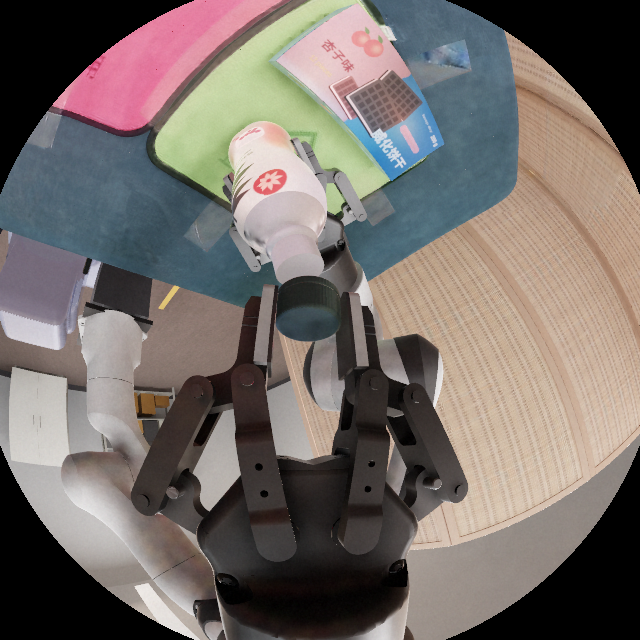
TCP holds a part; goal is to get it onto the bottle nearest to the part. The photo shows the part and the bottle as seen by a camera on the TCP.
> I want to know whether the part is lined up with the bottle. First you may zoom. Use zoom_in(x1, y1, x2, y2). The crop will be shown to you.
zoom_in(250, 230, 370, 350)
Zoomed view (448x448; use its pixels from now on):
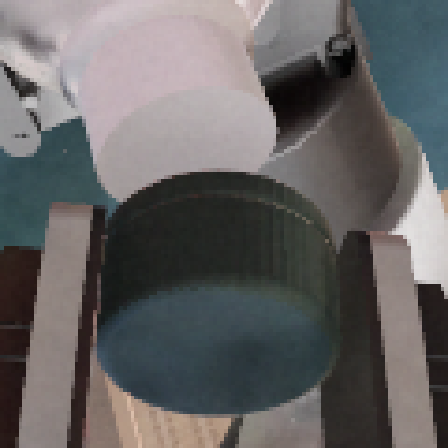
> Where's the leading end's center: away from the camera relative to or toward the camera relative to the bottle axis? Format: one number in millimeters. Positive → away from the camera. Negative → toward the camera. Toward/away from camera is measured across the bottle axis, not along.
0.3
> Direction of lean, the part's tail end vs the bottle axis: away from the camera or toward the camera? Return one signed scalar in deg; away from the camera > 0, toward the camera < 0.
-11.3
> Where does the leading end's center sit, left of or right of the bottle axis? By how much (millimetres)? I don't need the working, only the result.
0.5 mm left
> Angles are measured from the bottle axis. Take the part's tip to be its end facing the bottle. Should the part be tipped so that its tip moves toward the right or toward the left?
Its tip should move toward the left.
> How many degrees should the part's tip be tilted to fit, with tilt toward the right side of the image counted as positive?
-13.3°
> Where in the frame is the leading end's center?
[217, 251]
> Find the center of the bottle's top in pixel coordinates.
[188, 153]
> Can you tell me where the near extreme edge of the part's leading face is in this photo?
[195, 168]
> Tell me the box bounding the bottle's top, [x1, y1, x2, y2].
[96, 88, 276, 209]
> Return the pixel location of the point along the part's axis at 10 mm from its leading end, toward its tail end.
[217, 311]
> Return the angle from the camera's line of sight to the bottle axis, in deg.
52.8
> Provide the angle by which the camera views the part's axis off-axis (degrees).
49.5
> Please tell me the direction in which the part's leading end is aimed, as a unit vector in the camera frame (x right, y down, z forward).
[-0.04, -0.82, 0.57]
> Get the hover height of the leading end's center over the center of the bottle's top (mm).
17.1
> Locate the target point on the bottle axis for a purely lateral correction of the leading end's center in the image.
[220, 249]
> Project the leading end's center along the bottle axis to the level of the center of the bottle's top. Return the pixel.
[185, 155]
